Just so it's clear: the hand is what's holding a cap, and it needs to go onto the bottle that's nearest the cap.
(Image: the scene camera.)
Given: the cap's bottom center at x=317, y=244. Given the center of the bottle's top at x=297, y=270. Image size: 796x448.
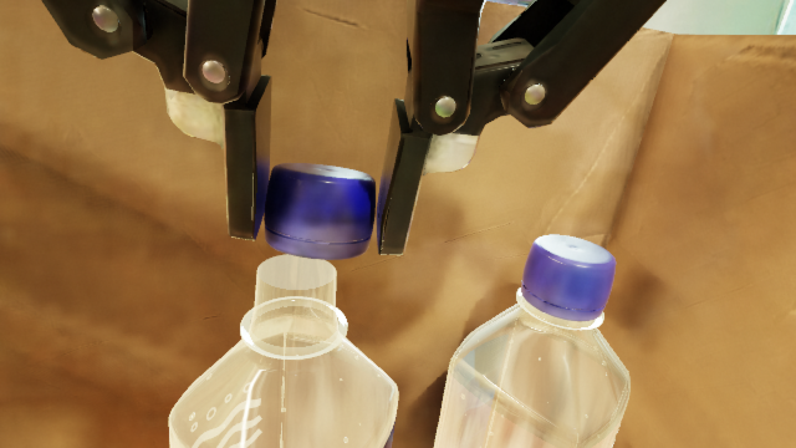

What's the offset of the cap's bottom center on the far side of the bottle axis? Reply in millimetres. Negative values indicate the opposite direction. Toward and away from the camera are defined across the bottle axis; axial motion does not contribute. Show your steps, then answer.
Bottom at x=317, y=244, bottle at x=297, y=270
Gap along the axis ≈ 8.1 mm
Pushed straight on, it lands at x=316, y=269
Its miss has a component of 1.9 px farther from the camera
Scale that way ≈ 1.54 px/mm
Offset = 1.9 / 1.54 = 1.2 mm
Answer: 1.2
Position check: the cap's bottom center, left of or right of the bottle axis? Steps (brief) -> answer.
Bottom at x=317, y=244, bottle at x=297, y=270
Gap along the axis ≈ 8.1 mm
Pushed straight on, it lands at x=316, y=269
Its miss has a component of 18.8 px right
Scale that way ≈ 3.45 px/mm
Offset = 18.8 / 3.45 = 5.4 mm
Answer: right
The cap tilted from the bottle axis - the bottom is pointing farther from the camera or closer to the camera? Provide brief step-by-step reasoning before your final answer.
Bottom at x=317, y=244
20 mm back along its center line: x=324, y=176
If it were straight, that would be at x=321, y=177
The difference has a component of 2.4 px farther from the camera
At about 0.94 px/mm, that's 2.4 / 0.94 = 2.6 mm
Its top leans asin(2.6 / 20) = 7° that way, so its bottom points closer to the camera
Answer: closer
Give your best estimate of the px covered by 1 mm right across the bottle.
3.5
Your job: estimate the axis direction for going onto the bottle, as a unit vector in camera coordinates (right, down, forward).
[-0.12, 0.93, 0.34]
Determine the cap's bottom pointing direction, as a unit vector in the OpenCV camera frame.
[-0.14, 0.97, 0.21]
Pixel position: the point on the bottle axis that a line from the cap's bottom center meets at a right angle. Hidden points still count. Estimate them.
x=298, y=245
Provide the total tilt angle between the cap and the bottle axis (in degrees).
8 degrees
